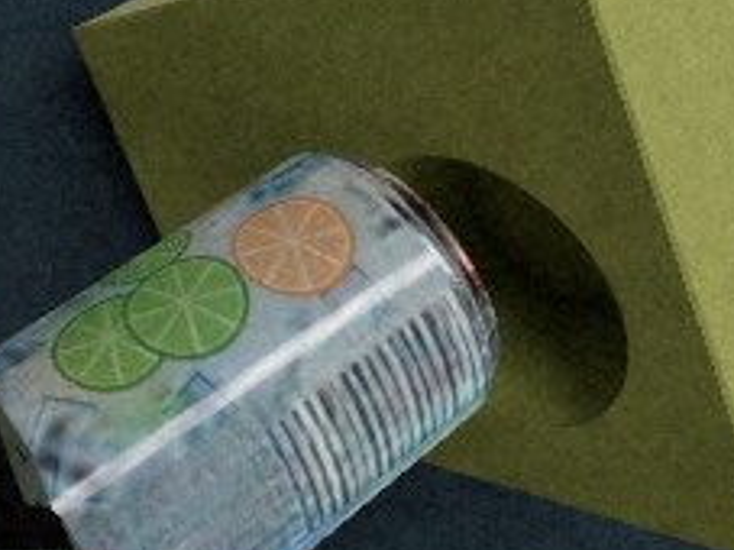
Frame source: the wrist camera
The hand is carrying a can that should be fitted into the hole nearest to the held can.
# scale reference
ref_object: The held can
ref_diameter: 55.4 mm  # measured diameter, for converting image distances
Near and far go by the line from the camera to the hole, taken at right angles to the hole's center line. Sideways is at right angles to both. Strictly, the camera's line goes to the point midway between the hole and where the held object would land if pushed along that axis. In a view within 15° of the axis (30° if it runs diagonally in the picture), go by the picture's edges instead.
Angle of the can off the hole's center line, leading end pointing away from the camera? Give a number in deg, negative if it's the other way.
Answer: -10.9

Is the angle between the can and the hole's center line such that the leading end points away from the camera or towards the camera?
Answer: towards

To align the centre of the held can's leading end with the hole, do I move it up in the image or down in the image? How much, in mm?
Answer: down, 13.0 mm

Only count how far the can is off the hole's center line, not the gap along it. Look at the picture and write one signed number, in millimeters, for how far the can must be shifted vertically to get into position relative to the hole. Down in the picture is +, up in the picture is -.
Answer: +13.0 mm

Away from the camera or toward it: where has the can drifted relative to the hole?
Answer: Away from it

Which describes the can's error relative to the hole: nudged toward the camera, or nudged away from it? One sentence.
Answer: It's nudged away from the camera.

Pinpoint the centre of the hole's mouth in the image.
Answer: [478, 293]

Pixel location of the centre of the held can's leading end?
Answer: [396, 266]

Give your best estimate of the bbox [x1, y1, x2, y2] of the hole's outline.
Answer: [357, 155, 628, 427]

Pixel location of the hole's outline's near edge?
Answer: [565, 224]

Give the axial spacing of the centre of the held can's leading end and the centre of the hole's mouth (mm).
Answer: 8.1 mm

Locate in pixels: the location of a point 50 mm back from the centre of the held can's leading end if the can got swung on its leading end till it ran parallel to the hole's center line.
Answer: [204, 422]
